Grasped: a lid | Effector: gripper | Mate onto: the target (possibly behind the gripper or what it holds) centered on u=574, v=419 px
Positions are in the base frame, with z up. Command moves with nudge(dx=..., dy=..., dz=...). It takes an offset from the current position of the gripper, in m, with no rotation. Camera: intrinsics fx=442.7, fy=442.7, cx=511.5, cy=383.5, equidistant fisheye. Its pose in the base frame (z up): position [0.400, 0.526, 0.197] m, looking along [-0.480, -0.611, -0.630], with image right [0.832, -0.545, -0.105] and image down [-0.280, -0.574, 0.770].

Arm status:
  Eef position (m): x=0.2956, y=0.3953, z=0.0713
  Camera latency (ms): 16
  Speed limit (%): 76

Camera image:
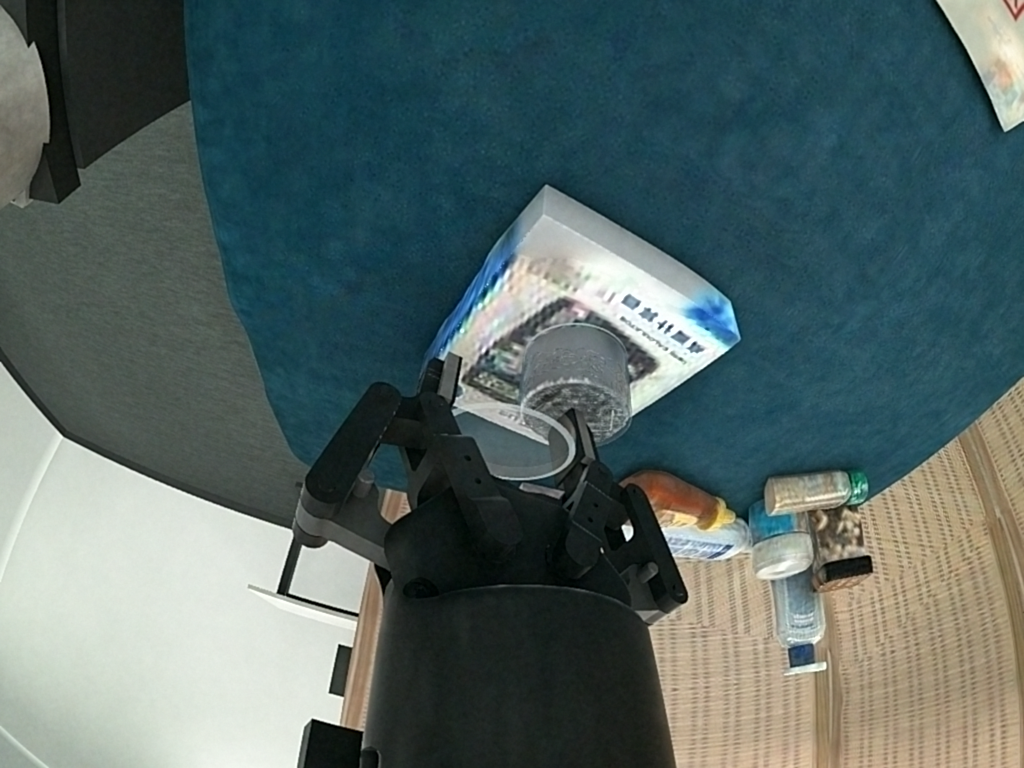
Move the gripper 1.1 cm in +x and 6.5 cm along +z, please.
nudge(dx=0.0110, dy=0.0000, dz=0.0650)
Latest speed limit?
76%
